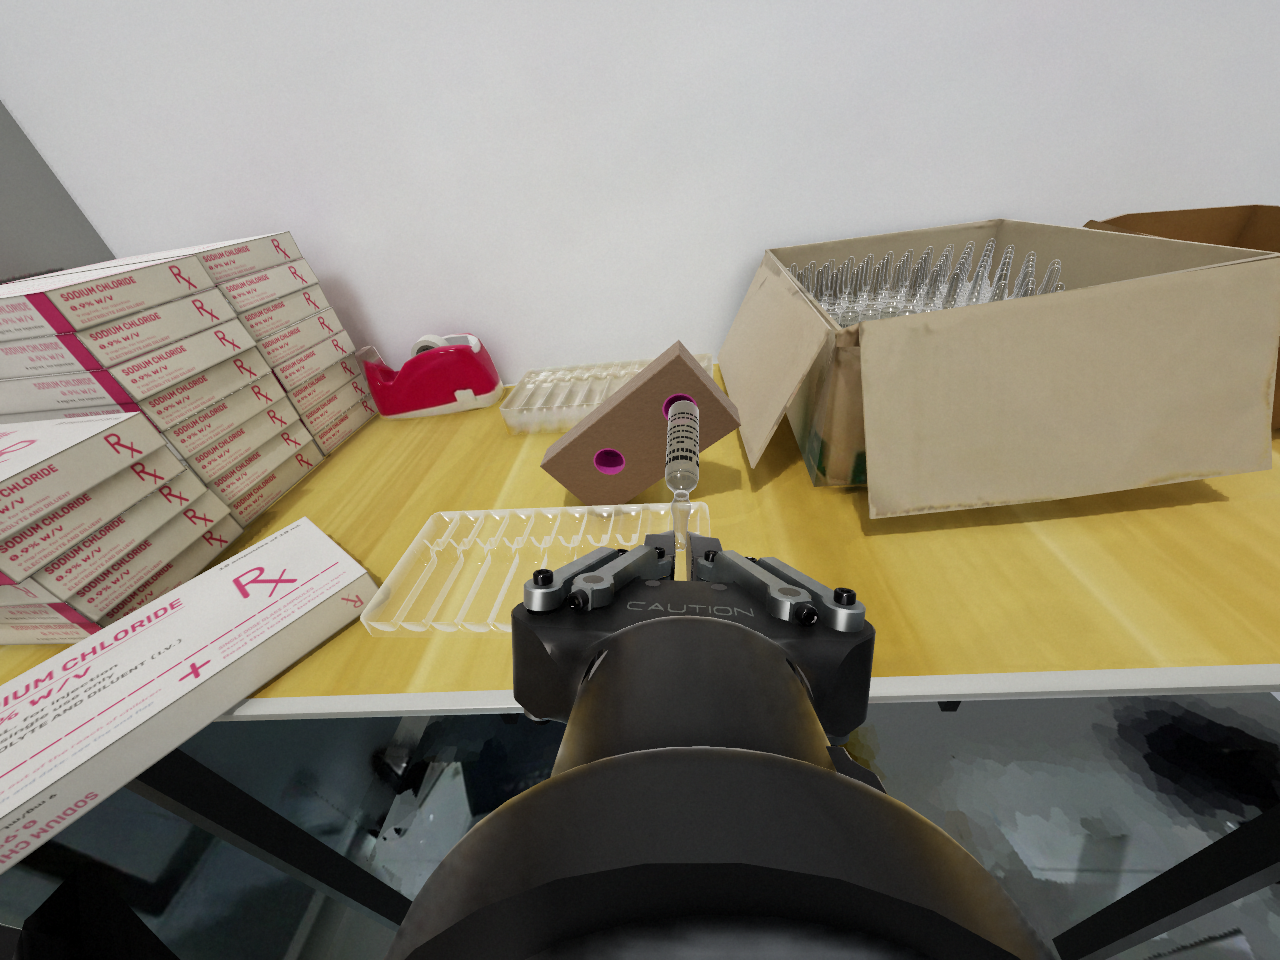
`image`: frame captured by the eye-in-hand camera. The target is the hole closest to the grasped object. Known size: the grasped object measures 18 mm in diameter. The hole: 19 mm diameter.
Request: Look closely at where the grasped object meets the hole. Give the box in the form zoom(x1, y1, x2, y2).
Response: zoom(640, 370, 790, 520)
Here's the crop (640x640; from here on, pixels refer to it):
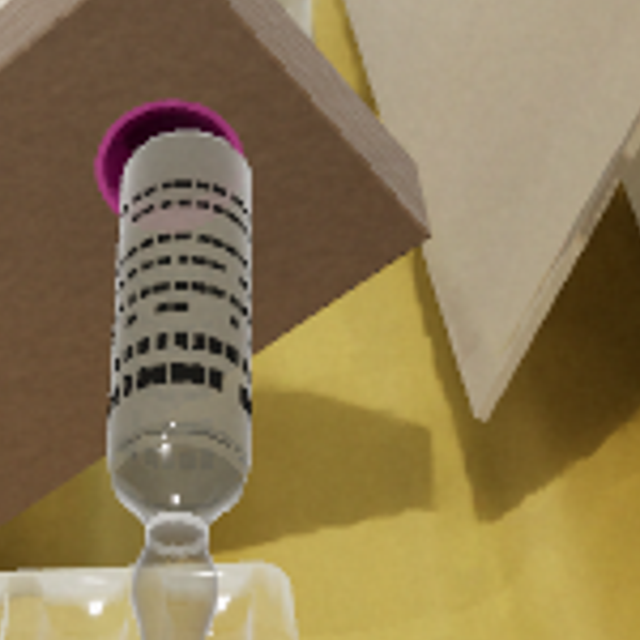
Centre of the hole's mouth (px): (169, 168)
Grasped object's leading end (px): (186, 172)
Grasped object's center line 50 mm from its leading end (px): (178, 458)
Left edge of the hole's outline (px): (102, 169)
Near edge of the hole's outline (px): (169, 106)
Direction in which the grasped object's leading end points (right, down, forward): [0.08, -0.80, 0.60]
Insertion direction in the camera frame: [0.07, -0.59, 0.80]
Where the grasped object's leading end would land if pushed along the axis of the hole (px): (186, 156)
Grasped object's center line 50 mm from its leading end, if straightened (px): (189, 371)
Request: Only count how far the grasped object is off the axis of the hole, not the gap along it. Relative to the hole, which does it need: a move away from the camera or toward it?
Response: away
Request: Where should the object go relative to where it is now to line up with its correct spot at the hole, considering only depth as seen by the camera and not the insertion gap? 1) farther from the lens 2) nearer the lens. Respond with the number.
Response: 1
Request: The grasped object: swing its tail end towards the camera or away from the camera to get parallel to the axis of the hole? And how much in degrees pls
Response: Towards, 17 deg
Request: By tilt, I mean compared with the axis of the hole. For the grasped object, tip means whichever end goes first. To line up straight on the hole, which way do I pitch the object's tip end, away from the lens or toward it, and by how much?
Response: Away from the lens, 17°
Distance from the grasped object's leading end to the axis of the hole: 2.9 mm
